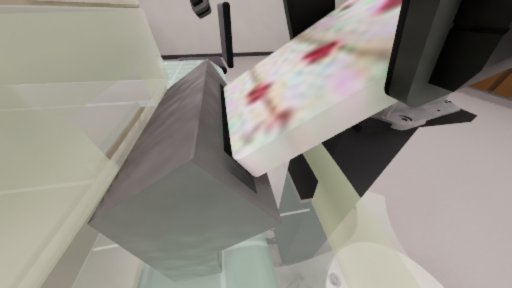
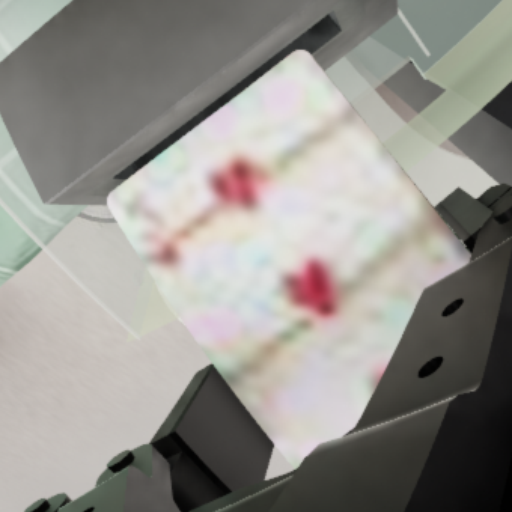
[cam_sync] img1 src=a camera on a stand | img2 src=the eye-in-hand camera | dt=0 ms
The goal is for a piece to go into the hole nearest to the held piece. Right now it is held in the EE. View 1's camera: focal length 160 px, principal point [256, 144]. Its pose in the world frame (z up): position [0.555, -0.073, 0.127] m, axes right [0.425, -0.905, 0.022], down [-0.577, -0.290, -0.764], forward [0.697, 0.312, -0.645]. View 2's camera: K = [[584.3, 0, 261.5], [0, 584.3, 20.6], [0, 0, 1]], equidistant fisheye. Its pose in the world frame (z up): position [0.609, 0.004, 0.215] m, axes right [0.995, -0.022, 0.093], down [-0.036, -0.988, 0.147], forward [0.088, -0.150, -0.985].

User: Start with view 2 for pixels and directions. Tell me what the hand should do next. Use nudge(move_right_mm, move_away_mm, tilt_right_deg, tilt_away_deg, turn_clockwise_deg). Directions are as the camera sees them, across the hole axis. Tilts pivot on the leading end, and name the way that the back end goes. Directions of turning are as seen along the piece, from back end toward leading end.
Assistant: nudge(7.8, 0.1, -1, 0, 1)
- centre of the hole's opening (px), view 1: [232, 118]
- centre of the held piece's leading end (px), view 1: [233, 123]
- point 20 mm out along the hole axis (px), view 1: [266, 95]
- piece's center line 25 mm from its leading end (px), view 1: [282, 92]
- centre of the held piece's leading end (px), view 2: [205, 127]
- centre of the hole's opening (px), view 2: [230, 103]
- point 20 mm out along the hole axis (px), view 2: [279, 174]
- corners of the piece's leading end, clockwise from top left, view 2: [103, 197], [297, 43], [307, 55], [127, 197]
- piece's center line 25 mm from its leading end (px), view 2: [268, 216]
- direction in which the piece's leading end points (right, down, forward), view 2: [-0.58, -0.73, 0.36]
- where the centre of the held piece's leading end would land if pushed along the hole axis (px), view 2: [202, 122]
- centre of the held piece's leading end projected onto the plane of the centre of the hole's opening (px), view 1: [231, 124]
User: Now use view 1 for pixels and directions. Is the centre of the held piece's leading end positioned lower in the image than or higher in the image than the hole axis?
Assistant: lower
